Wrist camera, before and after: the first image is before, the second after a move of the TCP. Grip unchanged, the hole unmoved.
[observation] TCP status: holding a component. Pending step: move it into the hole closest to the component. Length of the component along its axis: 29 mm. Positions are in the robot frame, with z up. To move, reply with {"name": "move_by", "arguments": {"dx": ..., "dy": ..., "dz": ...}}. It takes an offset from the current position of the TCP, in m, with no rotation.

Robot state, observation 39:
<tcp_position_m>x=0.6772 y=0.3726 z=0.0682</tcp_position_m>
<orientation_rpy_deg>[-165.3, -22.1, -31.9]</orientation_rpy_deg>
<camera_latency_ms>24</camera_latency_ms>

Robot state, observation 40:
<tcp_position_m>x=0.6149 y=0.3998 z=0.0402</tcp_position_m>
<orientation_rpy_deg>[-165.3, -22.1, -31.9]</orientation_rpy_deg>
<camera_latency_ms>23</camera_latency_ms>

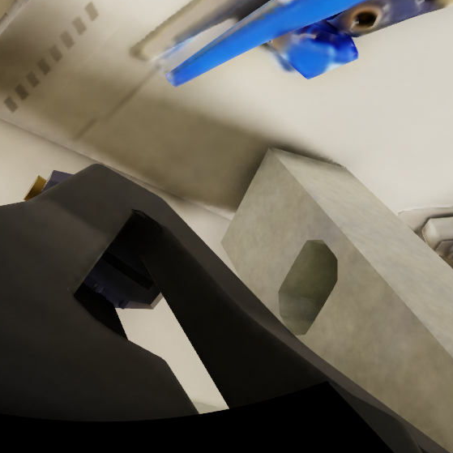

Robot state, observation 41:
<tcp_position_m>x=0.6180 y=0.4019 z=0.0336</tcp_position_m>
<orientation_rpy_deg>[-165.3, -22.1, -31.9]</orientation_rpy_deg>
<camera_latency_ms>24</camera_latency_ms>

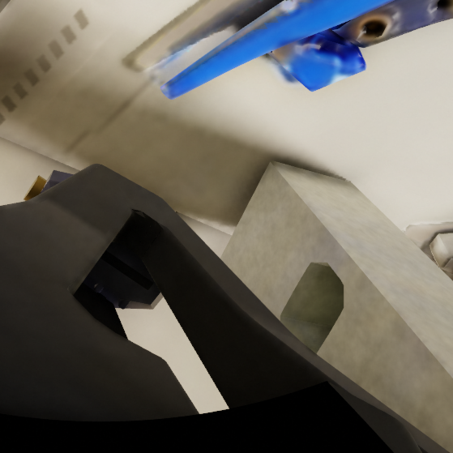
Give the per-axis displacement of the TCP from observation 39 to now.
x=-0.0592 y=0.0293 z=-0.0346
